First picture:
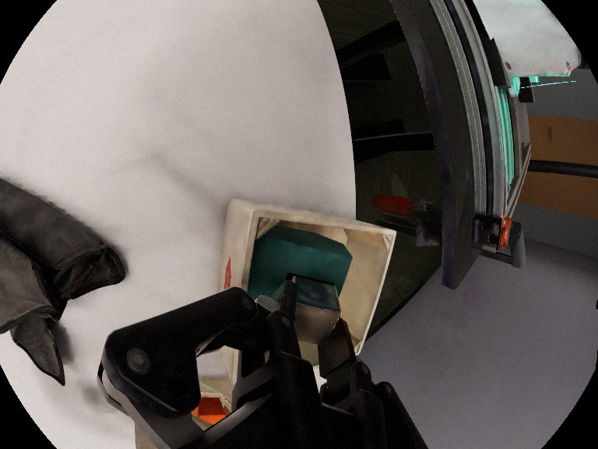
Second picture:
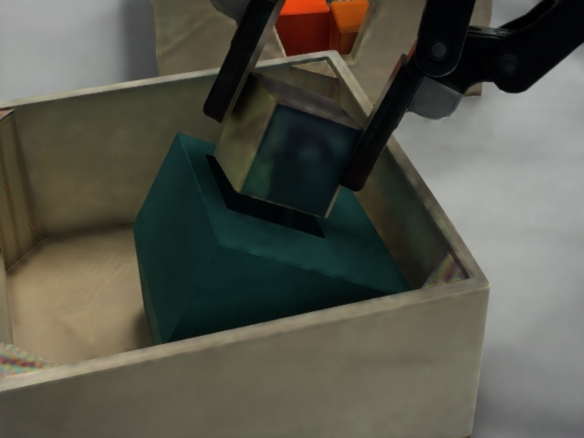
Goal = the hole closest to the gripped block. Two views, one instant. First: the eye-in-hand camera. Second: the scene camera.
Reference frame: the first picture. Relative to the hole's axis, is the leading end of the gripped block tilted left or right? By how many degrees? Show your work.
Leading end at [308, 298]
20 mm back along its center line: [309, 317]
If it were straight, that would be at [309, 314]
The difference has a component of 0.3 px left
At about 1.69 px/mm, that's 0.3 / 1.69 = 0.2 mm
Its rear end leans asin(0.2 / 20) = 1° that way, so its leading end points right
=> 1° right

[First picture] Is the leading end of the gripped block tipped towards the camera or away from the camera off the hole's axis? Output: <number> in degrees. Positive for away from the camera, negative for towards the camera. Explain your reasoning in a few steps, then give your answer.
Leading end at [308, 298]
20 mm back along its center line: [309, 317]
If it were straight, that would be at [309, 314]
The difference has a component of 3.6 px away from the camera
At about 1.38 px/mm, that's 3.6 / 1.38 = 2.6 mm
Its rear end leans asin(2.6 / 20) = 7° that way, so its leading end points towards the camera
=> -7

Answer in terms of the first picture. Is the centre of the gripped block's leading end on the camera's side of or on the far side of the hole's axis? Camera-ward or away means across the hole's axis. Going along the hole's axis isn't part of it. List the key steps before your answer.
The first picture: leading end at [308, 298], hole at [304, 298]
The second picture: leading end at [268, 186], hole at [264, 195]
Let g be the gap along the axis, d the offset away from the first picture's camera, and s the offset to the right in the first picture
s ≈ 2.3 mm
In the first picture it looks 0.1 mm out along the axis: 0.48 g + 0.88 d - 0.01 s = 0.1
In the second picture it looks 2.7 mm out along the axis: 0.93 g + 0.27 d - 0.26 s = 2.7
Solving: g = 4.2 mm, d = -2.1 mm
=> Camera's side

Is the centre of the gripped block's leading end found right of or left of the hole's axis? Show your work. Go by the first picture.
Leading end at [308, 298], hole at [304, 298]
Gap along the axis ≈ 4.2 mm
Pushed straight in, it lands at [308, 295]
Its miss has a component of 3.3 px right
Scale that way ≈ 1.46 px/mm
Offset = 3.3 / 1.46 = 2.3 mm
=> Right

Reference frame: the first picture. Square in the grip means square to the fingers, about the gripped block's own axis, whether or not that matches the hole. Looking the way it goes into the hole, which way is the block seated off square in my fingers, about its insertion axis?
Counterclockwise

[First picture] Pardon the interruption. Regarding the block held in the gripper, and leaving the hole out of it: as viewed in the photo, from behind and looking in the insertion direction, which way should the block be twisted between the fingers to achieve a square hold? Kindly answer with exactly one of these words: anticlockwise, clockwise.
clockwise

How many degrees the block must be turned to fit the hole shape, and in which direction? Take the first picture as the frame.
2° counterclockwise
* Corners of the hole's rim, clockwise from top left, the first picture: [287, 272], [334, 282], [320, 321], [277, 311]
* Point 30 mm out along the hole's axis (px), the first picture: [305, 322]
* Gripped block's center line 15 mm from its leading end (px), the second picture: [288, 139]
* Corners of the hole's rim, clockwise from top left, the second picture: [204, 153], [297, 183], [326, 239], [227, 208]
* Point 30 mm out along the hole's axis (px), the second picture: [311, 107]
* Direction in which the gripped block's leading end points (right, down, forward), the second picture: [-0.39, 0.88, 0.29]
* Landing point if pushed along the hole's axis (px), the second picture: [262, 198]
